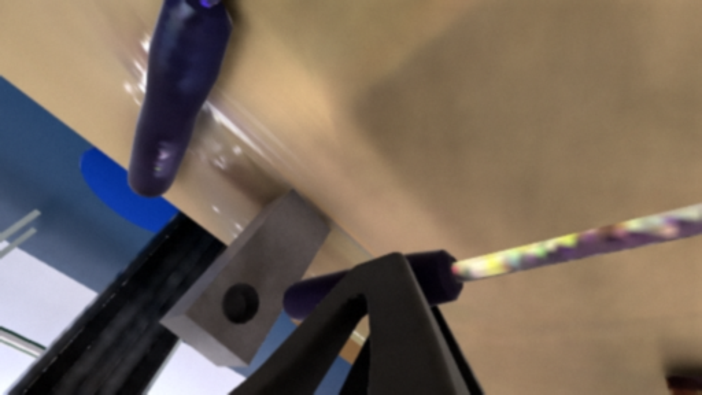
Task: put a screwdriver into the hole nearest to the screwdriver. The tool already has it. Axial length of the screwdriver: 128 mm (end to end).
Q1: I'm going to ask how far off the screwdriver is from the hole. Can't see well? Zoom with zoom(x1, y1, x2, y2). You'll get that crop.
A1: zoom(180, 220, 350, 390)
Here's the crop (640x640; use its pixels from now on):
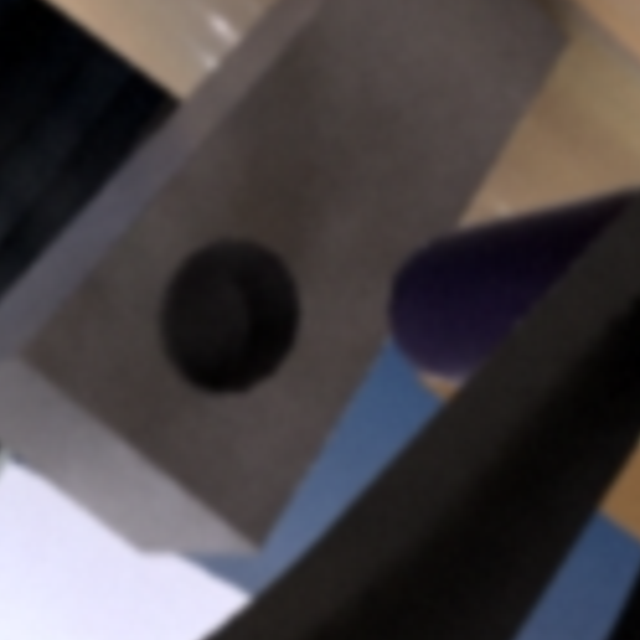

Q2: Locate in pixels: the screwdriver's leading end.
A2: (432, 311)

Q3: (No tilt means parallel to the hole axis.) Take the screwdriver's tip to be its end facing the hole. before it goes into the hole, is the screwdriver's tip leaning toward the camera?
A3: yes

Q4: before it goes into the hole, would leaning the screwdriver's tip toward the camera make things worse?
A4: yes

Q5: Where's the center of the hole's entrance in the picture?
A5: (232, 314)

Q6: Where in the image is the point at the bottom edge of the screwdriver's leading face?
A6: (444, 381)

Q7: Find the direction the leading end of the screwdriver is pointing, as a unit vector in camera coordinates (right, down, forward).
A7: [-0.77, 0.32, 0.55]

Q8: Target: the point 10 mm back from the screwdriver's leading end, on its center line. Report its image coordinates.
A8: (512, 295)

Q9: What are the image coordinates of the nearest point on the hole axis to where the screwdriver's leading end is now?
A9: (397, 268)

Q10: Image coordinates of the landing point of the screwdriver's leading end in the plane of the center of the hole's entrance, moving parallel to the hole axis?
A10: (263, 349)

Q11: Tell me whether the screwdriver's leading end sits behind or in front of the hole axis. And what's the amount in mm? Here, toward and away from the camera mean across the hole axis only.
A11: behind, 2.8 mm

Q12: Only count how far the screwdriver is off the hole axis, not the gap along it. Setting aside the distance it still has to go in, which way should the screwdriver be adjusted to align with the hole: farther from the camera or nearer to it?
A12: Nearer

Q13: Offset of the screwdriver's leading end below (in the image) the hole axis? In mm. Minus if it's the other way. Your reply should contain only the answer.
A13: 4.2

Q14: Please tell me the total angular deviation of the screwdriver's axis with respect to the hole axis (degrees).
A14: 6°
